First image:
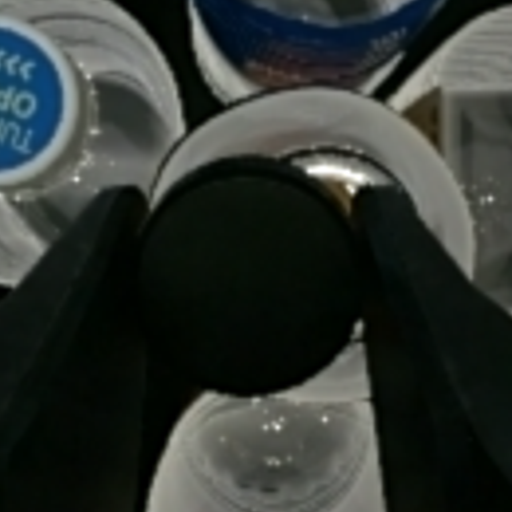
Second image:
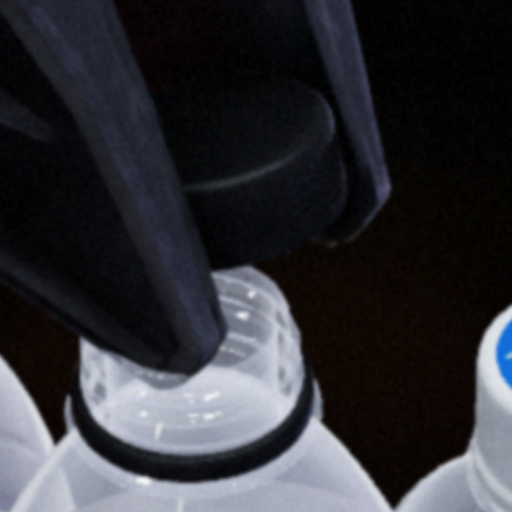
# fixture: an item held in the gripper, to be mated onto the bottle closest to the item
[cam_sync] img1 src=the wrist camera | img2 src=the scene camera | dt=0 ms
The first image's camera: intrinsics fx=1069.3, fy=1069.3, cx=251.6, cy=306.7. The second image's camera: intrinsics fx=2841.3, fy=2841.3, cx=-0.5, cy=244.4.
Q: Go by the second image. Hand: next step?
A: Tilt the item's back end 8° right and 8° toward the camera, pivoting on its leading end. Shift the item 5.2 mm left and 10.1 mm toward the camera. Then guide it straight on.
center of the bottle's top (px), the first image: (328, 250)
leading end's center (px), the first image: (249, 267)
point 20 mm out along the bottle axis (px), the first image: (338, 253)
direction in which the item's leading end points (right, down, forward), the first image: [0.02, -0.26, 0.96]
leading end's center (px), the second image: (226, 207)
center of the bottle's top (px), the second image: (188, 315)
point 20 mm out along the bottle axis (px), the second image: (183, 186)
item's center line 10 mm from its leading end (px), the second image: (212, 138)
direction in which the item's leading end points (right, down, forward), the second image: [0.21, 0.85, 0.49]
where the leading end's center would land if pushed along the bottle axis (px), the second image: (228, 263)
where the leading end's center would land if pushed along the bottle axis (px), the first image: (249, 264)
